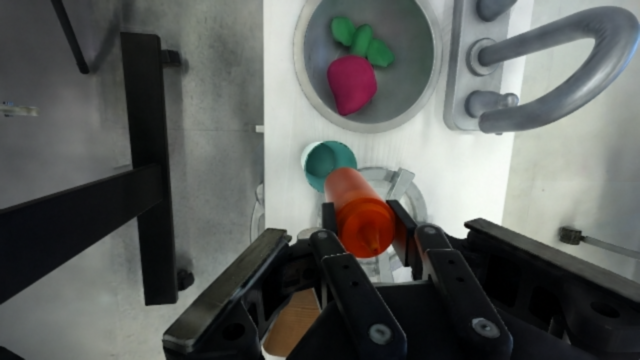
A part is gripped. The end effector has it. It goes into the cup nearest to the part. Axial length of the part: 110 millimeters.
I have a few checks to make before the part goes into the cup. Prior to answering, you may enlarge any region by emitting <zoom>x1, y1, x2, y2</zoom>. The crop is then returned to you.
<zoom>270, 100, 450, 280</zoom>
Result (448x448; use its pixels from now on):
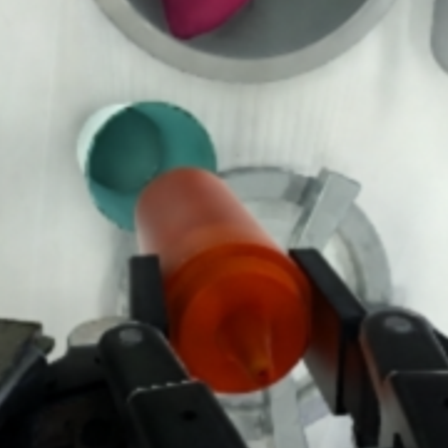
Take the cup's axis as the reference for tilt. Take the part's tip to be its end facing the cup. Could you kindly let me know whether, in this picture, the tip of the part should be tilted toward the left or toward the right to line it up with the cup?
The tip should be tilted toward the left.
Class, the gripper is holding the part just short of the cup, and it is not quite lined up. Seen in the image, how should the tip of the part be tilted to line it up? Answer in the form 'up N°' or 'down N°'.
down 4°
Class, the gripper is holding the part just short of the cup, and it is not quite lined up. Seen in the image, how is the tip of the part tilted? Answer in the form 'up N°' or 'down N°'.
up 4°
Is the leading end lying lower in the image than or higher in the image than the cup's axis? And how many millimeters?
13.3 mm lower
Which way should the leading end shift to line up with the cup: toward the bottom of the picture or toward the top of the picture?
up
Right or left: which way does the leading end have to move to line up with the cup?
left
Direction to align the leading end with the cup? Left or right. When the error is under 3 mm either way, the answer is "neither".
left
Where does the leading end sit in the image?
(185, 216)
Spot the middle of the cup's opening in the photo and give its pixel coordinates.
(152, 169)
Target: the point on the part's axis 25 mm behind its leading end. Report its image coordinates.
(196, 238)
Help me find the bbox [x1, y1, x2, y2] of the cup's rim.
[89, 104, 214, 231]
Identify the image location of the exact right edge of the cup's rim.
(214, 167)
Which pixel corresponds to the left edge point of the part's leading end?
(134, 216)
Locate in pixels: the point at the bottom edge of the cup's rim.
(151, 231)
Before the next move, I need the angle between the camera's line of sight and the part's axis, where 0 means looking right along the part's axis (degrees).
17
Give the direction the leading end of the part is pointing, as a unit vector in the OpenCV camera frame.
[-0.05, -0.24, 0.97]
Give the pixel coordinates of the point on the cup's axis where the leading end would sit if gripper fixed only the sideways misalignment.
(164, 177)
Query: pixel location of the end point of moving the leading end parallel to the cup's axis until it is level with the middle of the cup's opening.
(171, 205)
